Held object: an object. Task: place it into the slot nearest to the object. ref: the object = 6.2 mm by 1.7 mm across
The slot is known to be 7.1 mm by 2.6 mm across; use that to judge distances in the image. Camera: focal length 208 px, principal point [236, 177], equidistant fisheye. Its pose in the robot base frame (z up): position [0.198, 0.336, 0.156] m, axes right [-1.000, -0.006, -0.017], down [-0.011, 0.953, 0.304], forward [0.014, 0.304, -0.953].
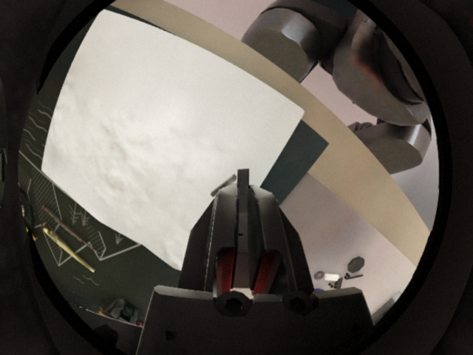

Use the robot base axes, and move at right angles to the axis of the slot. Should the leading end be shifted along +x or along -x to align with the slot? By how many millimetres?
2.6 mm +x
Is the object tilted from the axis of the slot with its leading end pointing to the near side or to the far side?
near side
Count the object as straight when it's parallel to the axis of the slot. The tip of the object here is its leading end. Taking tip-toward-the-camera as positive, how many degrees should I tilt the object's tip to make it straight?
-5 degrees
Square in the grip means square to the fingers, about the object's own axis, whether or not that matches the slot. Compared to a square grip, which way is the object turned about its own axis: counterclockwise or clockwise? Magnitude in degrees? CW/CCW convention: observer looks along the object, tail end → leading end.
Hard to tell from this view: somewhere between 16° clockwise and 24° counterclockwise. I'd look again from closer, or from another side.
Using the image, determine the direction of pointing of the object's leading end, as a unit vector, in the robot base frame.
[-0.01, 1.00, 0.09]
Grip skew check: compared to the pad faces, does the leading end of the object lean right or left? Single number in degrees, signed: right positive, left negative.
4
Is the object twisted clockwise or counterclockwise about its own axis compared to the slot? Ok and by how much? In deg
Unclear from this view: probably between 6° clockwise and 34° counterclockwise. A closer look or another angle would help.
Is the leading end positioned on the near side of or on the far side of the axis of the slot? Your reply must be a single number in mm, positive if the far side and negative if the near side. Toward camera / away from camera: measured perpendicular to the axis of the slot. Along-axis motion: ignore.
-9.4
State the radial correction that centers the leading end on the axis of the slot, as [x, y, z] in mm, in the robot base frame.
[2.6, 0.0, -9.4]
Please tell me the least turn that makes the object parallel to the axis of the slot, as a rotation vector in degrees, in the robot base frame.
[-5, 0, -1]
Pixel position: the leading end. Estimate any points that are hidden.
[242, 212]
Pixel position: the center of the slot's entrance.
[237, 234]
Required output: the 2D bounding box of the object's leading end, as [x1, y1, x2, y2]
[236, 211, 248, 213]
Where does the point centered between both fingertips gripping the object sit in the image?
[243, 188]
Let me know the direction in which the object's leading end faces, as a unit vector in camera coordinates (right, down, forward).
[0.01, 0.98, 0.21]
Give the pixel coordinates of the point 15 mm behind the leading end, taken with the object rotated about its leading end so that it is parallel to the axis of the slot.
[243, 185]
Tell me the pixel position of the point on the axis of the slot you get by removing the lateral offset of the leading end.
[237, 204]
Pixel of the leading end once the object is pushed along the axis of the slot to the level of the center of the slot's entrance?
[241, 243]
